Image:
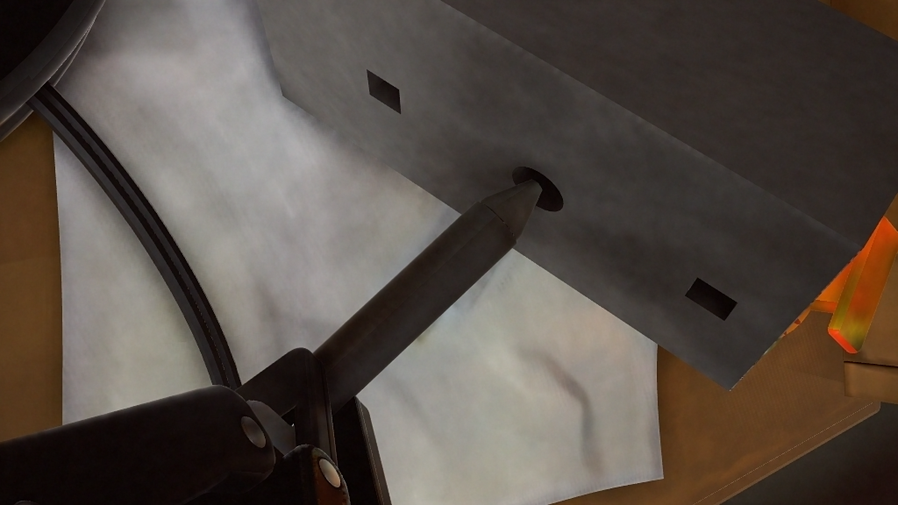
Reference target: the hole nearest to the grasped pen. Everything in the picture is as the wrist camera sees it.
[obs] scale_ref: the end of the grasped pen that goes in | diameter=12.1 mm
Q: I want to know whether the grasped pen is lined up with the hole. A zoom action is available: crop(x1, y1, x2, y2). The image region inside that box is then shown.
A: crop(390, 90, 650, 350)
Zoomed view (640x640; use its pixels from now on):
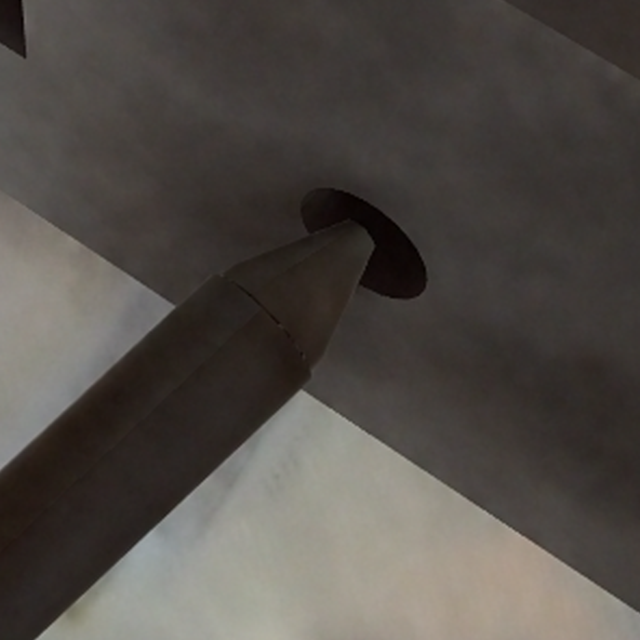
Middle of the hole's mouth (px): [363, 244]
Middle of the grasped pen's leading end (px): [365, 229]
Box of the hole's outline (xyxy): [300, 187, 427, 299]
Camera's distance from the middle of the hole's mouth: 19.1 cm
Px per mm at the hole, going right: 11.5
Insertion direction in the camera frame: [0.60, -0.71, 0.36]
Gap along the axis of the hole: 1.5 mm
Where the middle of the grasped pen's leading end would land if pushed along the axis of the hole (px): [375, 217]
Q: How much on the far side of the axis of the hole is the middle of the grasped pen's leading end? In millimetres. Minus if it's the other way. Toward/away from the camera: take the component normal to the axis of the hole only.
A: -5.2
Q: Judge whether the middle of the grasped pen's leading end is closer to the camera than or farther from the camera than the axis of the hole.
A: Closer
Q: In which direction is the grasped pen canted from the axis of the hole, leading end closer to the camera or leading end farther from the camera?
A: Closer
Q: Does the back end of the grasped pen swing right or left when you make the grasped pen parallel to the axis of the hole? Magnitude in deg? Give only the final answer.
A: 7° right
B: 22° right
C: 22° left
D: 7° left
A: A
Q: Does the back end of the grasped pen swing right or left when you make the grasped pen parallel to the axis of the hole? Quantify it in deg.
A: 7° right
